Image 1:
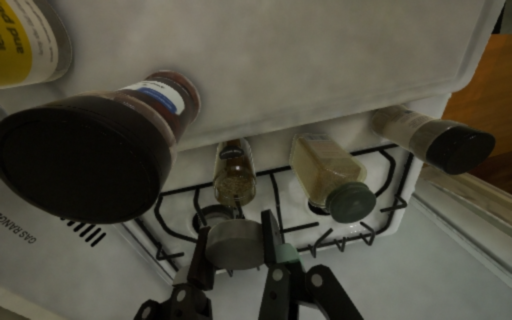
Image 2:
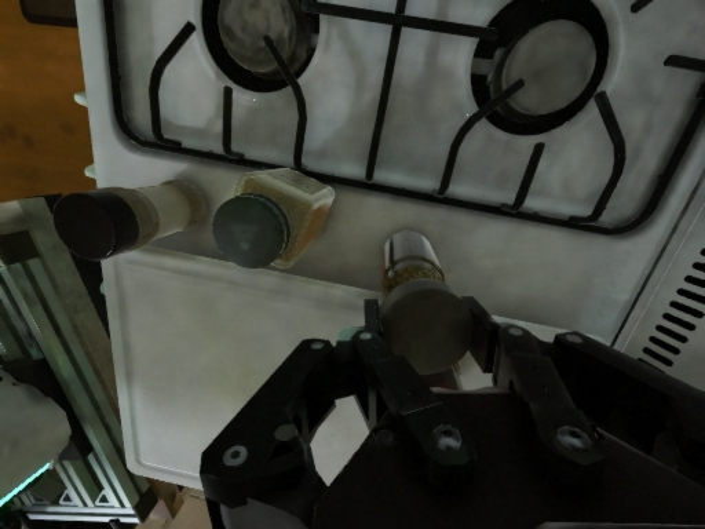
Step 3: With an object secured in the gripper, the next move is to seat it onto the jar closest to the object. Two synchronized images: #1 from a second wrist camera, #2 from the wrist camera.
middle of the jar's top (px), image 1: (235, 192)
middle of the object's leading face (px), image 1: (239, 237)
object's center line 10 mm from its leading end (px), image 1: (238, 250)
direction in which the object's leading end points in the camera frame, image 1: [-0.04, -0.59, 0.81]
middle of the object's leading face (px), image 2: (420, 320)
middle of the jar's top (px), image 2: (414, 293)
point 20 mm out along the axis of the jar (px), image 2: (416, 307)
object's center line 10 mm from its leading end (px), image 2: (425, 330)
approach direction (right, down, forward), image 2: [0.11, -0.33, 0.94]
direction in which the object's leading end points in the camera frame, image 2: [0.01, -0.28, 0.96]
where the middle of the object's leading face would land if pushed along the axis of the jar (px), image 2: (414, 286)
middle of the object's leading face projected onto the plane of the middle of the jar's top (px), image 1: (237, 196)

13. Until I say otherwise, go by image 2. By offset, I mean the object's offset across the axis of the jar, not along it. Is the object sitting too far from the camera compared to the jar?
No

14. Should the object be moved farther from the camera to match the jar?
Yes

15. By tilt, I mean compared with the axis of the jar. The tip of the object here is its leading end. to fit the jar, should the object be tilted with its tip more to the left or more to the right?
right

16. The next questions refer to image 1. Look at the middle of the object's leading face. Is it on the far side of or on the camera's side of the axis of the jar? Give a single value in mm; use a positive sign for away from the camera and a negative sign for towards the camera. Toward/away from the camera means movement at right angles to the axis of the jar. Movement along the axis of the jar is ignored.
4

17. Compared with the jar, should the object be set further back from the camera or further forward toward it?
Further forward
